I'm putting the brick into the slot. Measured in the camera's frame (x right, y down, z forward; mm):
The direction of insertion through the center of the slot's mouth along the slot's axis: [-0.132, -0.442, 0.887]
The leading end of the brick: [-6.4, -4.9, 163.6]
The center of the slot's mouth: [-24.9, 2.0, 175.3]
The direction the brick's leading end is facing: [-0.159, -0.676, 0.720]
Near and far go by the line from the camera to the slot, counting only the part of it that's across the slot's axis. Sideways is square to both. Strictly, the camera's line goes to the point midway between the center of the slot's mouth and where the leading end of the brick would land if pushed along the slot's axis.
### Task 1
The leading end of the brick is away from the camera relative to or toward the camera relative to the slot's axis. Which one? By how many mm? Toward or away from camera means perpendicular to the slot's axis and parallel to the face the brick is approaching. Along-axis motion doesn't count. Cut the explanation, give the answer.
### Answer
Toward, 10.3 mm

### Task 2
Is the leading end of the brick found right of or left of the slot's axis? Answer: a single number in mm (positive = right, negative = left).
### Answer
+18.0

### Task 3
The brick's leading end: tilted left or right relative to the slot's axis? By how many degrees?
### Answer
Left, 1°

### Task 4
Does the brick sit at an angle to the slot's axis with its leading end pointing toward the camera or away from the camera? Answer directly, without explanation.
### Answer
Toward
